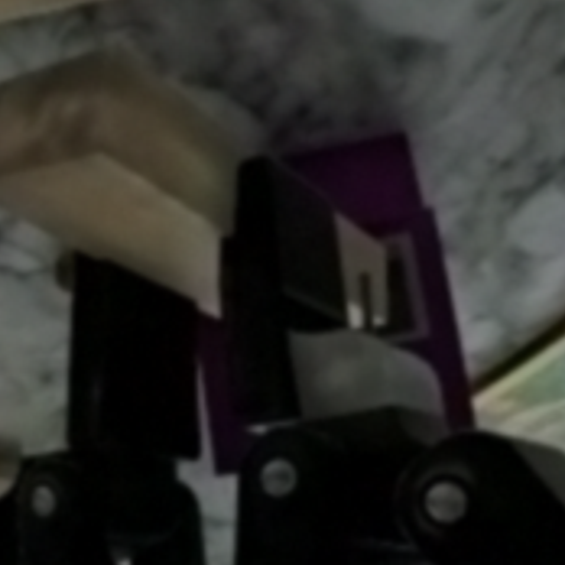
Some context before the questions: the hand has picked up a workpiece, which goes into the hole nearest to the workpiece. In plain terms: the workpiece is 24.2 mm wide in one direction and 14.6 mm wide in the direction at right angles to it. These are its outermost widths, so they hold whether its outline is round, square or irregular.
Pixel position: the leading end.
(326, 295)

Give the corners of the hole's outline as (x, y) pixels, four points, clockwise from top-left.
(263, 268), (399, 242), (416, 330), (276, 355)

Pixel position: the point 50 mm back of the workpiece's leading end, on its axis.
(158, 197)

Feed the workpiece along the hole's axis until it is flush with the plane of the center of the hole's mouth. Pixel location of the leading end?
(334, 299)

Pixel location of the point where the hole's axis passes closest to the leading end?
(330, 296)

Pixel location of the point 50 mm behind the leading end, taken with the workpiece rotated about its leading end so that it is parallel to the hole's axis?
(286, 276)

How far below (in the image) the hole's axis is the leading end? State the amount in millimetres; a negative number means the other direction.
0

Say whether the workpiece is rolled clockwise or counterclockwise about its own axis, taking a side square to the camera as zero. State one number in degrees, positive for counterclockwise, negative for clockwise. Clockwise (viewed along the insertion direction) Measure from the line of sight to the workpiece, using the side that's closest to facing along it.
+34

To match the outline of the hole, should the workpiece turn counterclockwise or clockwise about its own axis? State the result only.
counterclockwise

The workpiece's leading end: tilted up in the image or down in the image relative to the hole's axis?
down
